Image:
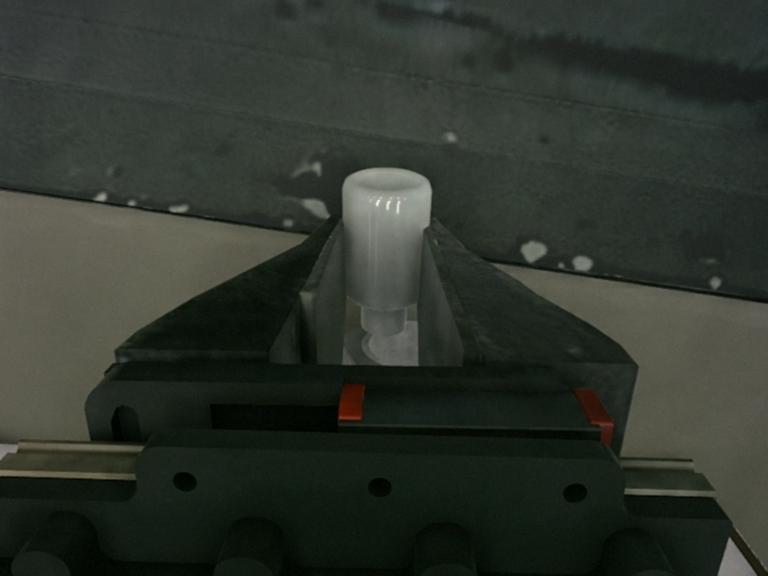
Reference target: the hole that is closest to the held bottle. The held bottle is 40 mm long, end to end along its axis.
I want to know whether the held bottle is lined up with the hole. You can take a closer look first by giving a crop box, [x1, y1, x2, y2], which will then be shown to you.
[210, 70, 510, 370]
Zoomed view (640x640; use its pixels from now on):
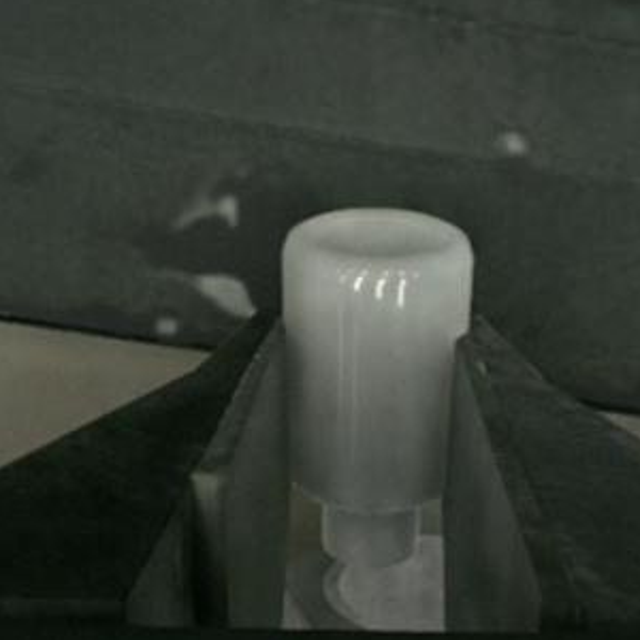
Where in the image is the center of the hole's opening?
(433, 584)
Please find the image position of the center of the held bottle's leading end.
(370, 541)
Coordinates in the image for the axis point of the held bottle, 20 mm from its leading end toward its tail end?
(374, 398)
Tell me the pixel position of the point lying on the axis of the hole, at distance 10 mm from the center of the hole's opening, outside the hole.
(436, 514)
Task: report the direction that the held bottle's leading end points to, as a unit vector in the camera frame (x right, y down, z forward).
[-0.02, 0.87, 0.50]
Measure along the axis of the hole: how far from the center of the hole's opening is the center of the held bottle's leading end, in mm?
7.0 mm
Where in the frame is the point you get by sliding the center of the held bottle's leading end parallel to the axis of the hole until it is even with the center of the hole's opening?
(369, 590)
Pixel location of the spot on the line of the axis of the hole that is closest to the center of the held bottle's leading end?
(435, 536)
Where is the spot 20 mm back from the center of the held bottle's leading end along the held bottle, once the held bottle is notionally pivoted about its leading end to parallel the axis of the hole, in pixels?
(373, 390)
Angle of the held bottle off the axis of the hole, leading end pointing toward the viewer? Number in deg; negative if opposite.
-6
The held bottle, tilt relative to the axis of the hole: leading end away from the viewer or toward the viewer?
away
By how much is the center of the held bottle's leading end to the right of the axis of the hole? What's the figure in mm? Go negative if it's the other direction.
-8.1
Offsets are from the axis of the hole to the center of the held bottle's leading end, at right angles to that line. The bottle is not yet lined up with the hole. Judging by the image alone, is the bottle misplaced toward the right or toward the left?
Toward the left
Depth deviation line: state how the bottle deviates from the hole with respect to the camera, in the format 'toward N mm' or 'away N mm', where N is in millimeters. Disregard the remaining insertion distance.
toward 2.0 mm
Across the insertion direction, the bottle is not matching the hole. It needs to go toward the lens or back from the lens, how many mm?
Back from the lens, 2.0 mm.
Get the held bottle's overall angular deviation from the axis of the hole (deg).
6 deg
